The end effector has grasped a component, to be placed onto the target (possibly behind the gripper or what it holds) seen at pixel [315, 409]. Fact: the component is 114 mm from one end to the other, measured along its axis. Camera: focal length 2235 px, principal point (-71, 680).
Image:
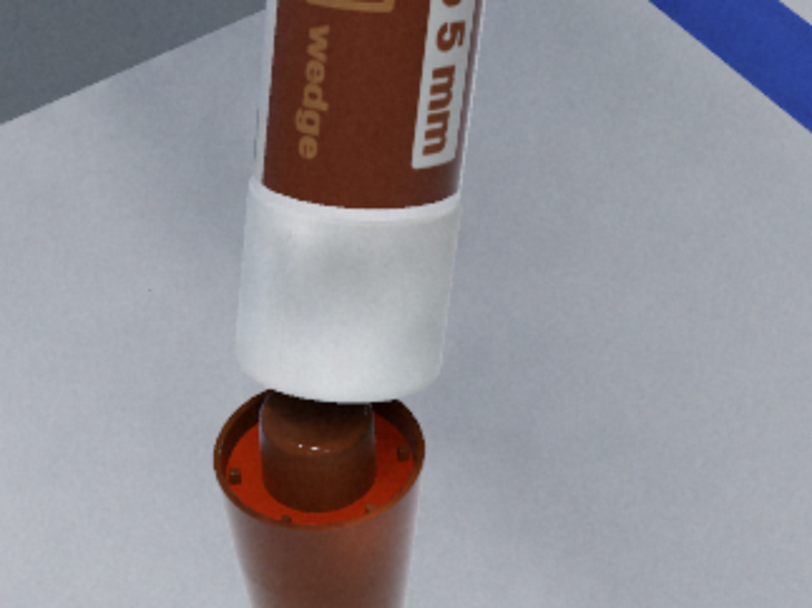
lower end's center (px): (336, 363)
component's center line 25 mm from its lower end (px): (366, 79)
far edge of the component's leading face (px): (327, 325)
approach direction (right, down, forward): [0.18, 0.61, 0.77]
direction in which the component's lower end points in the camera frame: [-0.01, 0.86, 0.51]
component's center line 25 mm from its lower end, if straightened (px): (324, 136)
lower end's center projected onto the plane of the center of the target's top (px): (338, 395)
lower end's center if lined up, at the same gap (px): (313, 378)
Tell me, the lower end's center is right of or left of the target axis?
right
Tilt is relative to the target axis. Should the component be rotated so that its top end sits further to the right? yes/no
no
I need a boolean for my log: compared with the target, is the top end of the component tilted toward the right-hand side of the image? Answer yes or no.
yes
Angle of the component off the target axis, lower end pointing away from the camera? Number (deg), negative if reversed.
-22
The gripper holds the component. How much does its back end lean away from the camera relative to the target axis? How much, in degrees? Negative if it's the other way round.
22
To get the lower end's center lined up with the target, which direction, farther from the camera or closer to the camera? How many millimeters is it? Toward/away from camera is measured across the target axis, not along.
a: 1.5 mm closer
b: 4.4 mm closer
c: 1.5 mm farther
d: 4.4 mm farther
a
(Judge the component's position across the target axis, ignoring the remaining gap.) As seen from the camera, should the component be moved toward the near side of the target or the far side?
near
